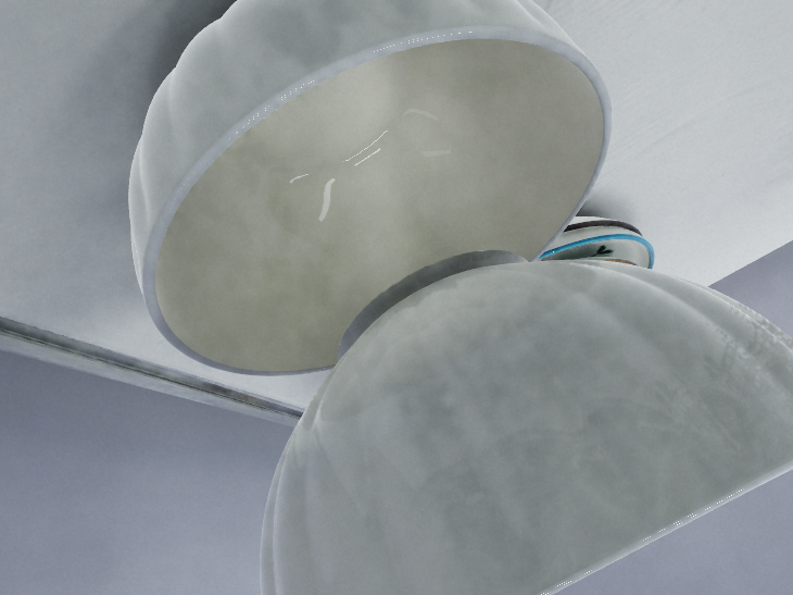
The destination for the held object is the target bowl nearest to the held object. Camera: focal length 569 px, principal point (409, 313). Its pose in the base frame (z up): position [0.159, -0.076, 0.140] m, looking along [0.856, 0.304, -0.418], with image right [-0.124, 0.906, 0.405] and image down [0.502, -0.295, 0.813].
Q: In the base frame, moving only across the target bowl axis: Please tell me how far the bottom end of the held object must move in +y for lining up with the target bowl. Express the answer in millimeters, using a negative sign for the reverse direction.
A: -4

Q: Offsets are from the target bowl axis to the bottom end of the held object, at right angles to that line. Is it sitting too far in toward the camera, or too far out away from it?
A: Too far out away from it

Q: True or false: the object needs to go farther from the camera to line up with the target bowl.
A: False

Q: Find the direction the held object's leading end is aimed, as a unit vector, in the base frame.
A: [0.06, 0.02, -1.00]

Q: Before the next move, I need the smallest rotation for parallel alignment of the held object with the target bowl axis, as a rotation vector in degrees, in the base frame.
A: [-1, 4, 0]

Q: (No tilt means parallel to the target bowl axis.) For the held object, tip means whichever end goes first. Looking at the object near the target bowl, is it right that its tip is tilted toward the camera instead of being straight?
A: No

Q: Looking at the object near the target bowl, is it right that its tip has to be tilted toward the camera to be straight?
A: Yes

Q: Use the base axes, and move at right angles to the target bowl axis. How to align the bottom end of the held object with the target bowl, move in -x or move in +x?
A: -x

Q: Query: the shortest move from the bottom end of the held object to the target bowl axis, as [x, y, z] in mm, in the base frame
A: [-10.4, -4.3, 0.0]

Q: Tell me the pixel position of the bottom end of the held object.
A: (437, 321)

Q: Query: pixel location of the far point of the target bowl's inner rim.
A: (439, 326)

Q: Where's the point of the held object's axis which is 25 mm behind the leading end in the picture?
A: (481, 406)

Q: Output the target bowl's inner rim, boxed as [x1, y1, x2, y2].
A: [157, 39, 605, 369]

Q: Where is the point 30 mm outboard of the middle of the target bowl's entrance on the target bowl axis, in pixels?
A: (451, 349)

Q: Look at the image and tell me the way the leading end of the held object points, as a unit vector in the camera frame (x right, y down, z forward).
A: [-0.39, -0.79, 0.48]

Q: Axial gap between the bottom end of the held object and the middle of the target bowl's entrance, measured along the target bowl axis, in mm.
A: 18 mm

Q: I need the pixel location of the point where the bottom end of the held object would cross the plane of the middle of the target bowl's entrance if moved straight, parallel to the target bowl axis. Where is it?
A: (409, 268)
